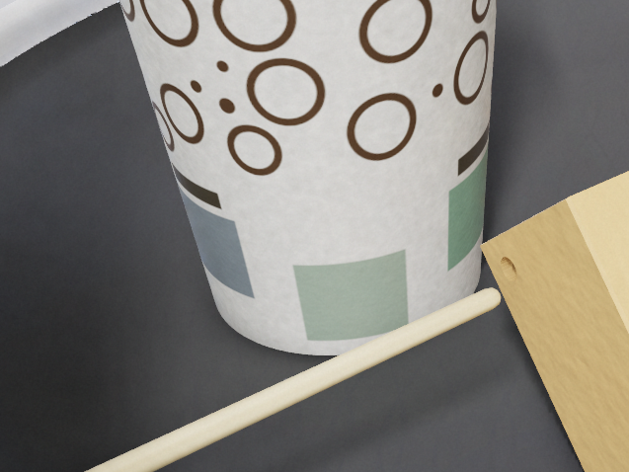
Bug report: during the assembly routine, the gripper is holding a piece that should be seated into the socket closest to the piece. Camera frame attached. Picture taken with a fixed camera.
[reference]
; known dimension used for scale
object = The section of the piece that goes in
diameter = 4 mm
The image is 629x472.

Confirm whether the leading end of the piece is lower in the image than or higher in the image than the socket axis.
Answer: lower
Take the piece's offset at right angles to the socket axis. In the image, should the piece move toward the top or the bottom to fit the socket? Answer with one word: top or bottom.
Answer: top
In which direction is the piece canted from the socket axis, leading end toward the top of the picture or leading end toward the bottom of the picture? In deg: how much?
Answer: 1 deg up
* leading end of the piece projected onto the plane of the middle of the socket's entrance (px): [522, 283]
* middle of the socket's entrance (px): [508, 269]
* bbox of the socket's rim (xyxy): [500, 257, 517, 282]
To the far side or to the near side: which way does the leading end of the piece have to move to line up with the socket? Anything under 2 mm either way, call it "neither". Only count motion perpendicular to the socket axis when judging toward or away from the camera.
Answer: far side
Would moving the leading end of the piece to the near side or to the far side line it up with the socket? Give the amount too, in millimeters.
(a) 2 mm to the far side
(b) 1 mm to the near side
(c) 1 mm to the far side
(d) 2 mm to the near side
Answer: a
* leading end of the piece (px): [497, 294]
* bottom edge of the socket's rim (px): [514, 281]
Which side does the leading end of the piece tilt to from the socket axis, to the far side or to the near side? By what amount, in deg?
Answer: 2 deg to the near side
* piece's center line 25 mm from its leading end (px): [374, 352]
